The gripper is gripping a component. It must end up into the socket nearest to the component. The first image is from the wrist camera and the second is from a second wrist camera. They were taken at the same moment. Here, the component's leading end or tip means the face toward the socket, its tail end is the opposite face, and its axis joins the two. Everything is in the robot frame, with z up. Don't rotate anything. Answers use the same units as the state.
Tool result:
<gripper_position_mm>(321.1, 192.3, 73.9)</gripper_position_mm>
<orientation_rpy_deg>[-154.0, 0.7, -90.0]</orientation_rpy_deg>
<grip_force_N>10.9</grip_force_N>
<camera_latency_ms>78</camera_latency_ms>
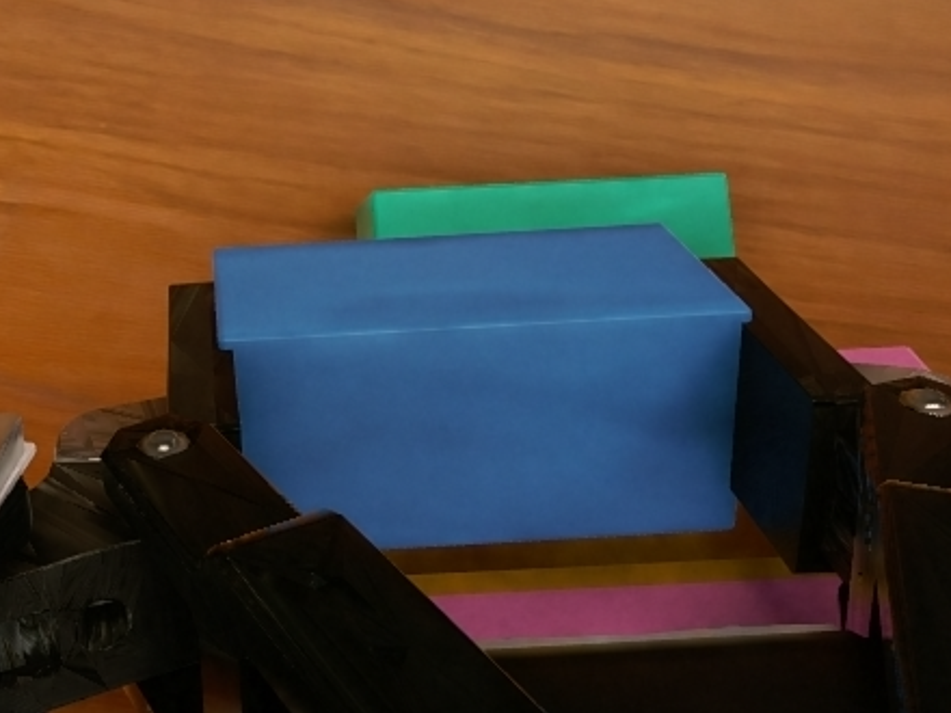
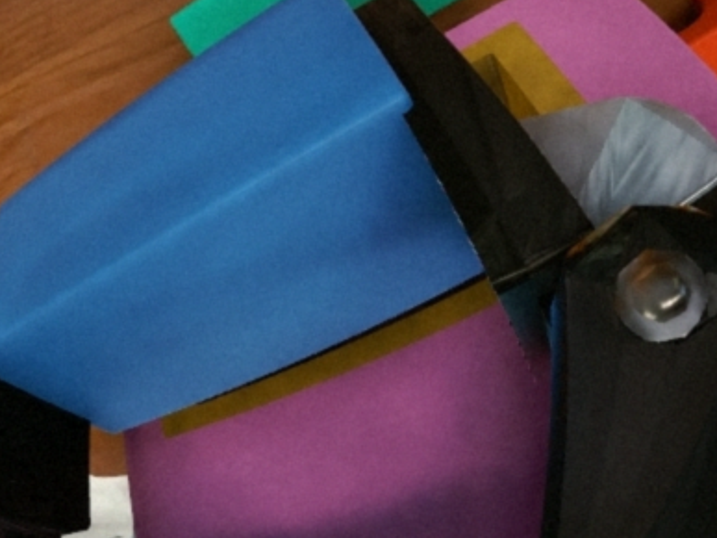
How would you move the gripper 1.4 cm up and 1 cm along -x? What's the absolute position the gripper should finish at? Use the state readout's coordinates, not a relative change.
(311.1, 192.3, 87.9)
